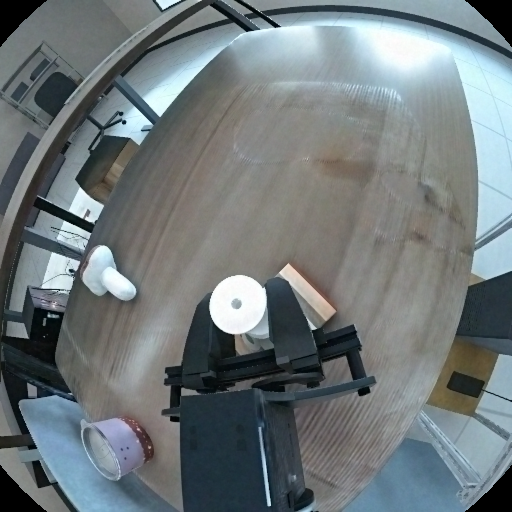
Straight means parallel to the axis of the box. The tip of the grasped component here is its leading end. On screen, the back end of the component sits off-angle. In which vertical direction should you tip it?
Down
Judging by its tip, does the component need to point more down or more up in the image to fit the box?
up
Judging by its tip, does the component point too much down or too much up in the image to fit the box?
down
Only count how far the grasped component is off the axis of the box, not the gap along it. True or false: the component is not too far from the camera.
False
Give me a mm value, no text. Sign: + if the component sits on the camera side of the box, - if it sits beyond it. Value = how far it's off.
-9
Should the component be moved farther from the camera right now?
No
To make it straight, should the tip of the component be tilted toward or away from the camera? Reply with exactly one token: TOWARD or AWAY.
TOWARD
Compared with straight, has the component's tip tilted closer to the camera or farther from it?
Farther from the camera.
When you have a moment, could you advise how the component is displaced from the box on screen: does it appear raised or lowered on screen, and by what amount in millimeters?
Raised, 3 mm
